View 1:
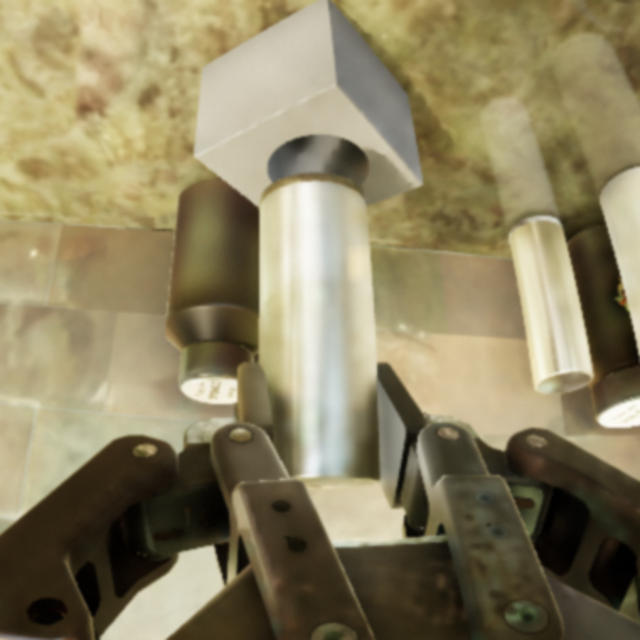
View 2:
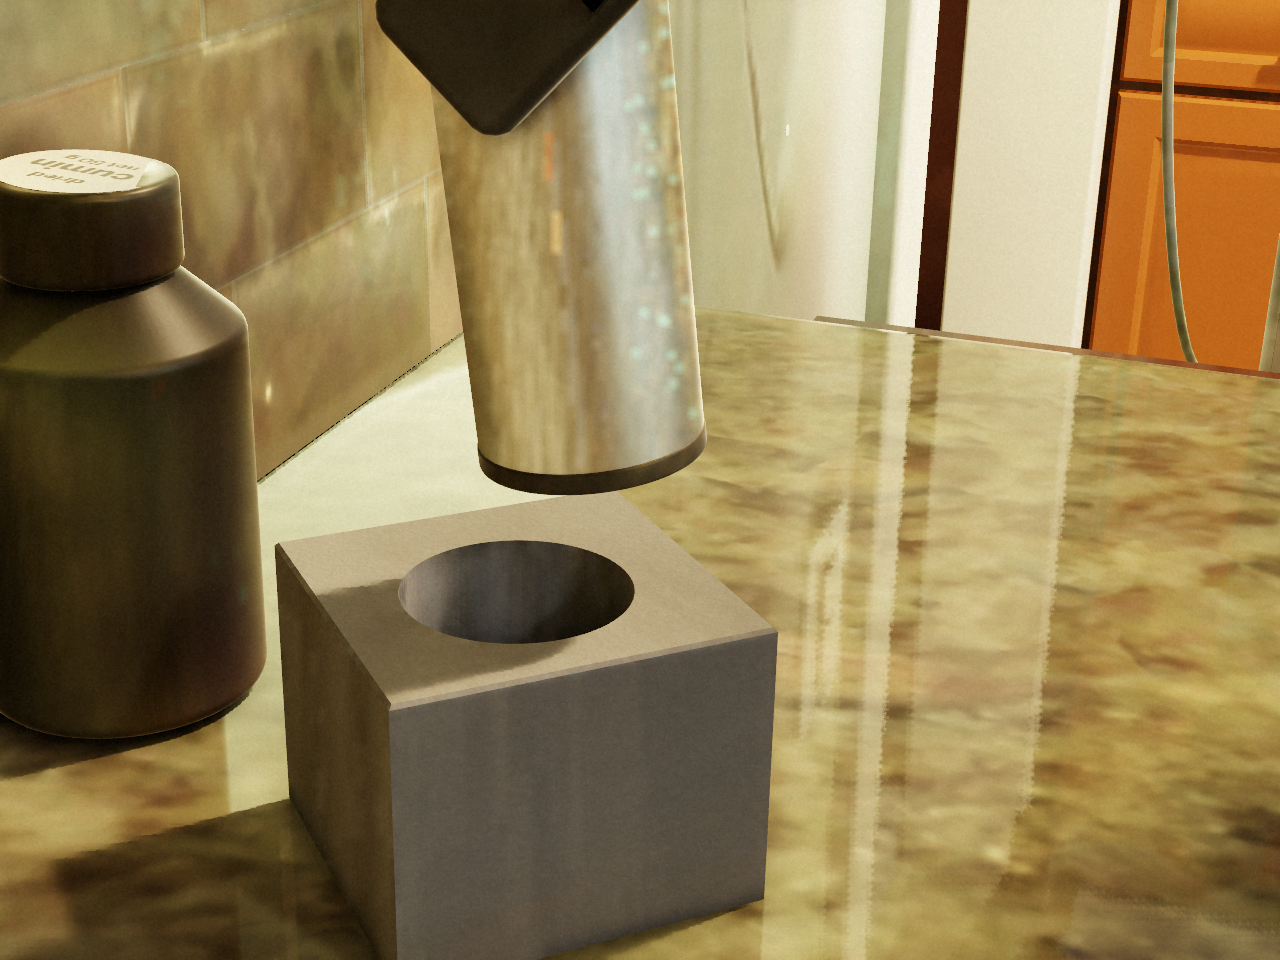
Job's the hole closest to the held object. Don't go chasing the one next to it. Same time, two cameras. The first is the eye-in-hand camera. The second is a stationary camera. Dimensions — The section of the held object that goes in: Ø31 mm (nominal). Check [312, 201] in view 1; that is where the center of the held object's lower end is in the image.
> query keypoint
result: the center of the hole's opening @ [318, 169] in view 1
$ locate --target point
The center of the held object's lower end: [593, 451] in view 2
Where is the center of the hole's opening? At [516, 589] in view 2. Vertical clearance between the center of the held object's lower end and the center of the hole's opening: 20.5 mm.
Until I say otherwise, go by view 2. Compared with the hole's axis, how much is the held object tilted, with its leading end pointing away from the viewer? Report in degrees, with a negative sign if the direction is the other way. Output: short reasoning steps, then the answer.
If it were straight, the held object would be seen about 68° from end-on
It's seen about 69° from end-on
Its tail end leans 69 - 68 = 1° away from the viewer, so its leading end points toward the viewer
So: -1
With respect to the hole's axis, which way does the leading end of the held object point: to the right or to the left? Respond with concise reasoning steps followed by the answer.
Leading end at [593, 451]
30 mm back along its center line: [568, 236]
If it were straight, that would be at [595, 236]
The difference has a component of 26.7 px to the left
At about 7.72 px/mm, that's 26.7 / 7.72 = 3.5 mm
Its tail end leans asin(3.5 / 30) = 7° that way, so its leading end points to the right
So: Right
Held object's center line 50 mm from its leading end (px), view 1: [318, 369]
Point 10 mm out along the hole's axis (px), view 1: [319, 193]
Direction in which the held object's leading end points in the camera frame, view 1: [0.03, -0.93, 0.36]
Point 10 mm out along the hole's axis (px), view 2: [516, 523]
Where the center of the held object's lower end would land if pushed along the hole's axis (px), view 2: [591, 587]
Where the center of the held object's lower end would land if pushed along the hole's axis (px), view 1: [310, 148]
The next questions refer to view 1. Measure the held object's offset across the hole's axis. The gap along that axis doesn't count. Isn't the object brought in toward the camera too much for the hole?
Yes
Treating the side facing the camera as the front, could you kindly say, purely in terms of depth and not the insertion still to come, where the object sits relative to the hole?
In front of it
